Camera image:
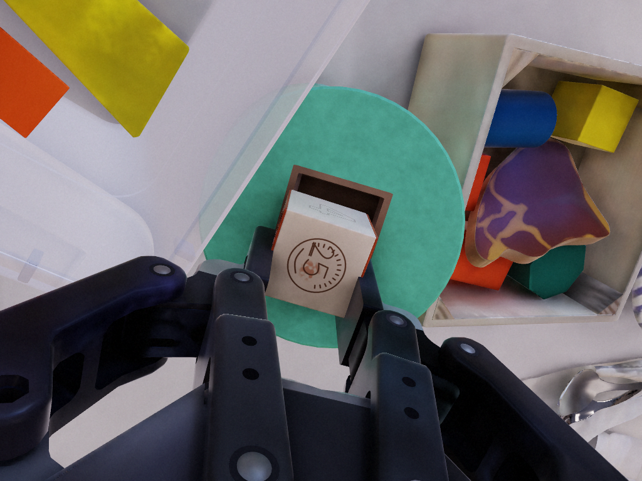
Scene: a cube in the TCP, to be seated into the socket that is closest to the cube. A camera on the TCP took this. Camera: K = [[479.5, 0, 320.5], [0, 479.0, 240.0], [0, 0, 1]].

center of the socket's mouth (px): (328, 225)
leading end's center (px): (316, 237)
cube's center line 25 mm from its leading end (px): (317, 261)
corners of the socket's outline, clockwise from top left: (297, 172), (384, 198), (358, 277), (275, 252)
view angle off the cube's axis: 17°
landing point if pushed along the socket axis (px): (316, 236)
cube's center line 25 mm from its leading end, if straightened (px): (309, 255)

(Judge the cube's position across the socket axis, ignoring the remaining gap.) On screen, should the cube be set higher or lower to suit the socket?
higher

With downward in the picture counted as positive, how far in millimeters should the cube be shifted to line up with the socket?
-4.0 mm

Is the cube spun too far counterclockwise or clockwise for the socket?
Clockwise

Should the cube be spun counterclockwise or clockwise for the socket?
Counterclockwise

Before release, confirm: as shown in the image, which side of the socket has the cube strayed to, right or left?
Left

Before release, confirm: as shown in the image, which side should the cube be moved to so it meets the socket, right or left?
Right

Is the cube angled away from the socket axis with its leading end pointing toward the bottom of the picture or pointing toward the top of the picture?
up

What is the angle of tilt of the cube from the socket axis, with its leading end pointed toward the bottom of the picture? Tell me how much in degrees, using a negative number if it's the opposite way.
-5

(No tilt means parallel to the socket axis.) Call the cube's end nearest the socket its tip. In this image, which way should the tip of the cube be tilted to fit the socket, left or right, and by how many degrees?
Right, 6 degrees
